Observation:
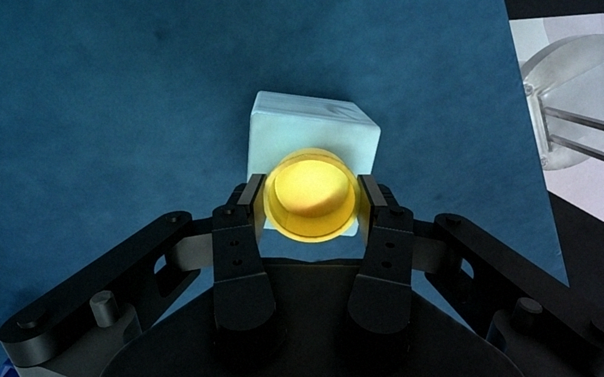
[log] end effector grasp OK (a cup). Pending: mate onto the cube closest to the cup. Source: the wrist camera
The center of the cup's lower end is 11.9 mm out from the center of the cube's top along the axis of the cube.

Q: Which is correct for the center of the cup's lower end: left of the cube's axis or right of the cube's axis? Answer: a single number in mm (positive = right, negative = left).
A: 0.7
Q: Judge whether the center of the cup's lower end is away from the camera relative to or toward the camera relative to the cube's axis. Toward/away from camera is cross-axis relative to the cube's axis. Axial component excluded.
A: Toward
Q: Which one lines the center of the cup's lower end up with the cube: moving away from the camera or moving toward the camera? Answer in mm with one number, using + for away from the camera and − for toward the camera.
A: 3.3
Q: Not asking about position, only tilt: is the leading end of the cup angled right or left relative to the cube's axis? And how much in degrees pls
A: Right, 5°
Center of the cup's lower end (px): x=311, y=185
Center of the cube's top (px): x=309, y=181
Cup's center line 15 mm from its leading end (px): x=311, y=197
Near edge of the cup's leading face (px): x=303, y=147
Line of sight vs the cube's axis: 25°
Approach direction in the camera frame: [-0.07, -0.43, 0.90]
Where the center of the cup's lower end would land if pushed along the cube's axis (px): x=309, y=176
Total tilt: 6°
